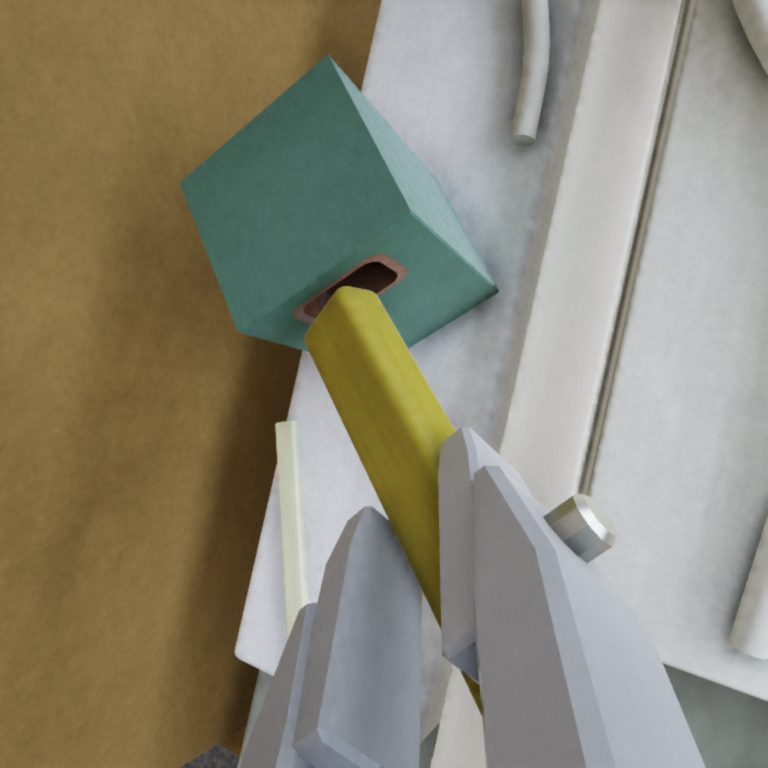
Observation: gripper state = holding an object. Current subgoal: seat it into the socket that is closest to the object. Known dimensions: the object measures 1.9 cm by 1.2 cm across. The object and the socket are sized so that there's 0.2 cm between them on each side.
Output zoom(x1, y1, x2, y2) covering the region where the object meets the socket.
zoom(110, 140, 500, 530)
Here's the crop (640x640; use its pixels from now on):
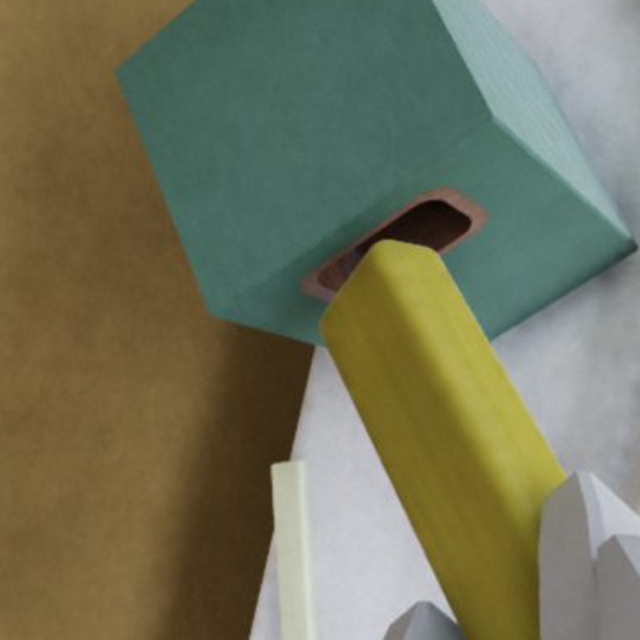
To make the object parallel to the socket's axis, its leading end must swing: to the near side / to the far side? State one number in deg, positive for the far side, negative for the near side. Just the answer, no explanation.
-11.1
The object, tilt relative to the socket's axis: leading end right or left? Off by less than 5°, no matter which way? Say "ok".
ok
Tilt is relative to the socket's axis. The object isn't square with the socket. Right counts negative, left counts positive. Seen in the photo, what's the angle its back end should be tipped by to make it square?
2.8°
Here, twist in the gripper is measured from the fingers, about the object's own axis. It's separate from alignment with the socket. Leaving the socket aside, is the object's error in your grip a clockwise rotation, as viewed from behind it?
No
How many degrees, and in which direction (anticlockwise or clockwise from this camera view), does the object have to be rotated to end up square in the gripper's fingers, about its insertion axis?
13.3°, clockwise
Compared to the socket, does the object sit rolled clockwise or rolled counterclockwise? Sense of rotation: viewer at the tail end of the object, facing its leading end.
Counterclockwise
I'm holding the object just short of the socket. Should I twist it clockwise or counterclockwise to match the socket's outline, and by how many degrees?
Clockwise, 18.8 degrees.
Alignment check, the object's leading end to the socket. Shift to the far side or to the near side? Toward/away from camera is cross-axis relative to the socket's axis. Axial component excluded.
Far side
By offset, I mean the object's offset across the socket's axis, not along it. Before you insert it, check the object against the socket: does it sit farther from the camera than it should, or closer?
Closer
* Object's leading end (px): x=372, y=282
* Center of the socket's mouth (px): x=395, y=251
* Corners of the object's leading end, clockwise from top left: x=374, y=229, x=436, y=242, x=369, y=328, x=309, y=321
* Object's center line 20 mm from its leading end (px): x=429, y=390
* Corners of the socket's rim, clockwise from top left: x=307, y=280, x=432, y=193, x=479, y=223, x=363, y=302
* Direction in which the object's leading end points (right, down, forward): [-0.41, -0.78, 0.48]
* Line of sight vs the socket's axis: 63.6°
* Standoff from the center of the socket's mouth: 6.0 mm
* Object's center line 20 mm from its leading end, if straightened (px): x=427, y=404
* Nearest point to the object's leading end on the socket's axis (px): x=411, y=285
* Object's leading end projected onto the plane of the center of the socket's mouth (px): x=356, y=247
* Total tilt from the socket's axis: 11.5°
